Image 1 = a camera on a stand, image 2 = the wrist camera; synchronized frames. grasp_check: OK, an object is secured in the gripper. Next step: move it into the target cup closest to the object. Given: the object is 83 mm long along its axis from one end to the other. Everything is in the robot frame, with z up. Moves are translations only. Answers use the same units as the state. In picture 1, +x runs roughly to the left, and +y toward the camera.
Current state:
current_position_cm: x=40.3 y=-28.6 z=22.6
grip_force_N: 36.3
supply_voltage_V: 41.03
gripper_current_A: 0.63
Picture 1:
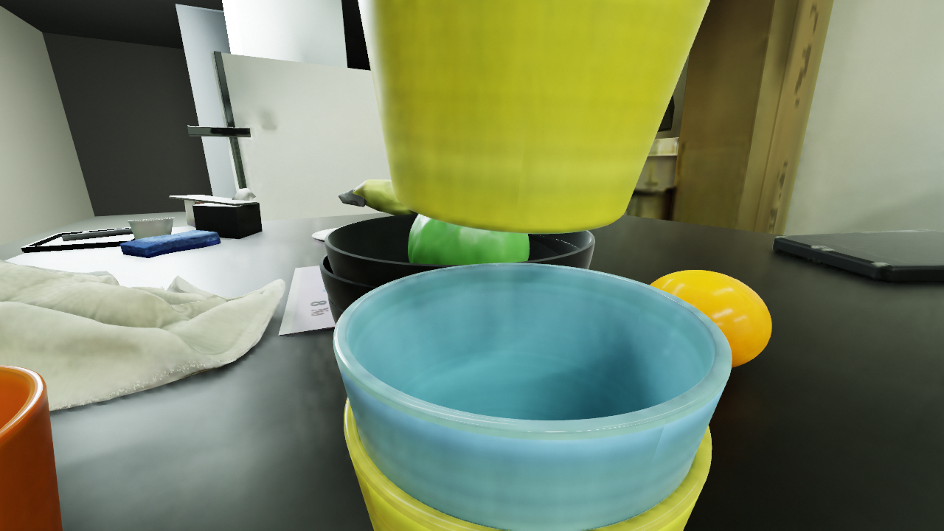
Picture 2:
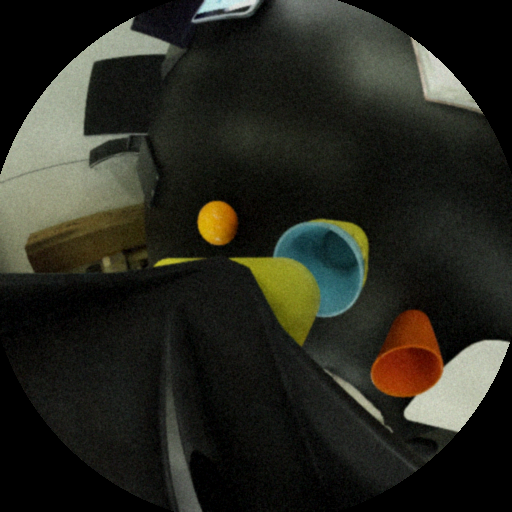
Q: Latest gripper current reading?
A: 0.63 A

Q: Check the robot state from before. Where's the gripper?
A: x=40.3 y=-28.6 z=22.6

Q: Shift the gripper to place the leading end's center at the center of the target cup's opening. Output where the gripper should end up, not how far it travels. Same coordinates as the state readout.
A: x=40.0 y=-27.1 z=20.3
